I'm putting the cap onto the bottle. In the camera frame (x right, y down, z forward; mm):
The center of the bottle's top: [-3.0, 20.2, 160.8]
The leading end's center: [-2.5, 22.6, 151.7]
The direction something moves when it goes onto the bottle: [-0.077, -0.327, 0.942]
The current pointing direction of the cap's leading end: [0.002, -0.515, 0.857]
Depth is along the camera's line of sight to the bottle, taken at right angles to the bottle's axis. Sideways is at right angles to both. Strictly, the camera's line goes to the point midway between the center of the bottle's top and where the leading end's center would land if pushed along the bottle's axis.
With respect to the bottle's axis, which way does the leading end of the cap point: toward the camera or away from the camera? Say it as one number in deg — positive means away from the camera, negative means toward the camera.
-11

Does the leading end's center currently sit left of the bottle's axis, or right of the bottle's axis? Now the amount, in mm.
0 mm

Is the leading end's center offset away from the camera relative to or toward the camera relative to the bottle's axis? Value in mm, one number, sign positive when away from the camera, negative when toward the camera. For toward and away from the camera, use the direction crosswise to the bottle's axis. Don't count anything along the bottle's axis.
-1

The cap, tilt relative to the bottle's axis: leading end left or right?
Right
